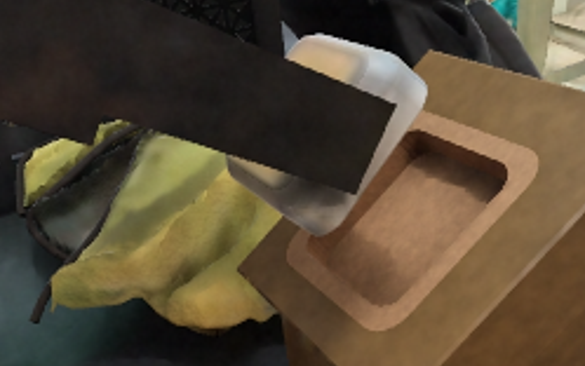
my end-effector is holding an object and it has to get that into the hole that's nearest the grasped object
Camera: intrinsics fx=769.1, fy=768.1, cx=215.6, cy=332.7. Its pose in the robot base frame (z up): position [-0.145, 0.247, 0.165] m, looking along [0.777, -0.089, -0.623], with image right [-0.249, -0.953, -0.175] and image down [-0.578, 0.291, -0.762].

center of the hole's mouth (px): x=397, y=212
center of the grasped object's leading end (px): x=336, y=145
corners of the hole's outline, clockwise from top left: x=408, y=124, x=519, y=169, x=385, y=316, x=298, y=247
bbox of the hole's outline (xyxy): [298, 124, 519, 316]
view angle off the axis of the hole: 51 degrees
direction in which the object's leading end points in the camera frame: [0.75, 0.38, 0.55]
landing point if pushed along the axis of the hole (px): x=393, y=209
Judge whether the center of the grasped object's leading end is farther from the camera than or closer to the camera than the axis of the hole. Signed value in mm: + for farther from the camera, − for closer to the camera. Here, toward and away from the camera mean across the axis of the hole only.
2
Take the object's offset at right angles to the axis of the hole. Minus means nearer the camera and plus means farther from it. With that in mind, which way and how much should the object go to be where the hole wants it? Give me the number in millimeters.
-2 mm
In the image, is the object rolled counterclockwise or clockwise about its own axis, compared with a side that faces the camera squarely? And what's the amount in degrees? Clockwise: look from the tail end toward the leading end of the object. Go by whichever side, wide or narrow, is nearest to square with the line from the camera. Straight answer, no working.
6 degrees counterclockwise
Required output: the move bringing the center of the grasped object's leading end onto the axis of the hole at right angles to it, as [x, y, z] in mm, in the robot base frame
[-1.6, -0.1, 0.1]
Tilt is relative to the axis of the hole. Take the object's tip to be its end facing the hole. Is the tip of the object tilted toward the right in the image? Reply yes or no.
yes
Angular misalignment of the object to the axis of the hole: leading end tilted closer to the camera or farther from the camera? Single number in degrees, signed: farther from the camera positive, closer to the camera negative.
1
